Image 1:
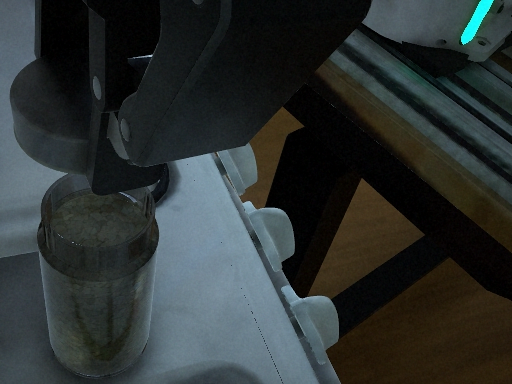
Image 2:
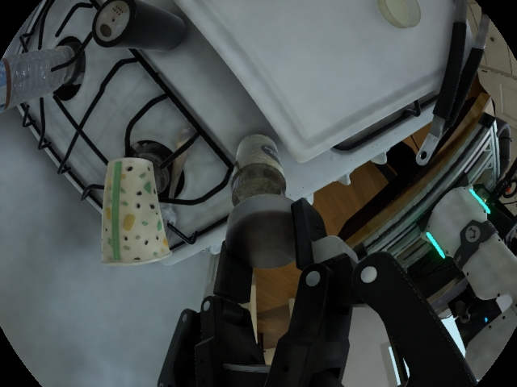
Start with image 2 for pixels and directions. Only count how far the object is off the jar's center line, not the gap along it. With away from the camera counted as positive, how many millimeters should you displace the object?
4.0 mm
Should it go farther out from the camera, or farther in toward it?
Farther out from the camera, 4.0 mm.
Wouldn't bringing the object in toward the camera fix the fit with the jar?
No
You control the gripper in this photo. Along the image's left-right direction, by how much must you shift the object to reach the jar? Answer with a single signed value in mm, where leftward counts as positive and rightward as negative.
+4.5 mm
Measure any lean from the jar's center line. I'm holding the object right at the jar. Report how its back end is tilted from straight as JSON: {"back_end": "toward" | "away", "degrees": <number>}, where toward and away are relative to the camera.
{"back_end": "toward", "degrees": 2}
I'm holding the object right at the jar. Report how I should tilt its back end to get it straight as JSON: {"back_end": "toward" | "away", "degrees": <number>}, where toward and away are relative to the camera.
{"back_end": "away", "degrees": 2}
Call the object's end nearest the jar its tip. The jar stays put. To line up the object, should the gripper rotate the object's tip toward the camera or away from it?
Rotate the tip 2° toward the camera.
